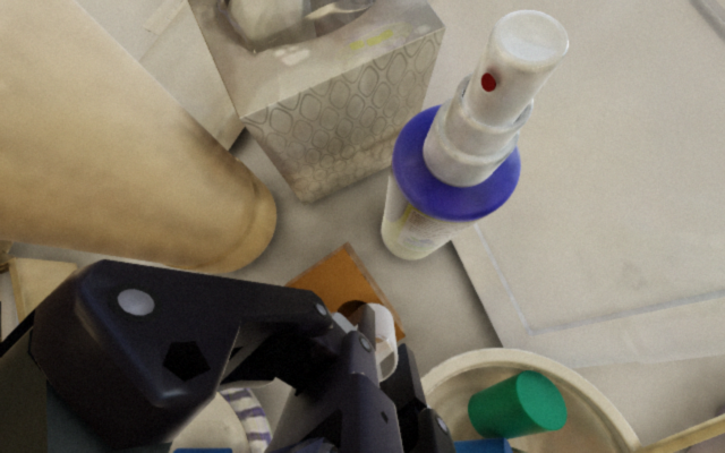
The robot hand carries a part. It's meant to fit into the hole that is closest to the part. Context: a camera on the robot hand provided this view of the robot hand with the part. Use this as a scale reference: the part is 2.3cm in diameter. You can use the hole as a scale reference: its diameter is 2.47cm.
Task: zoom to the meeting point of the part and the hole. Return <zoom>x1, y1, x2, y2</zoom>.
<zoom>310, 270, 440, 400</zoom>
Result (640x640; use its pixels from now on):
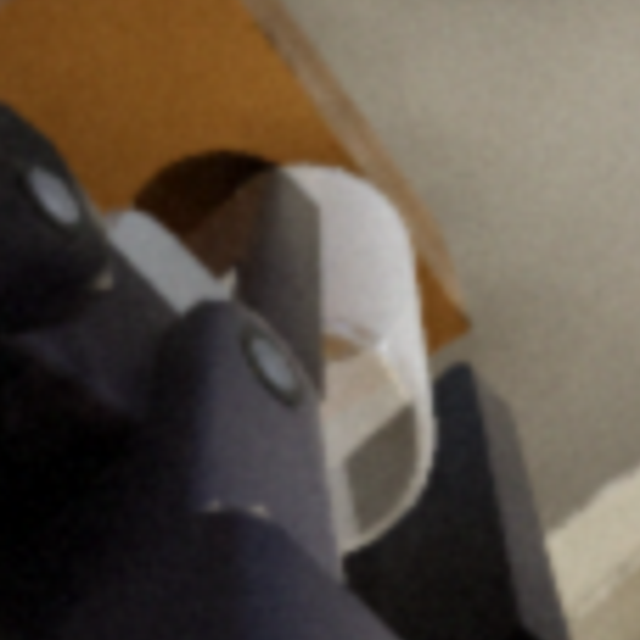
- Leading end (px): [308, 265]
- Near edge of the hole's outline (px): [225, 150]
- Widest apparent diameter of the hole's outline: 219 px
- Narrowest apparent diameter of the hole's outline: 210 px
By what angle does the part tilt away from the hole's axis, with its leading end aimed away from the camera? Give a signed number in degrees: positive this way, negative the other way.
1
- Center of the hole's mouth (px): [225, 256]
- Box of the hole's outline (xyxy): [116, 151, 334, 361]
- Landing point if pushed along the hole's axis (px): [308, 257]
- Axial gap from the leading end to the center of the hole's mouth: 2.2 mm
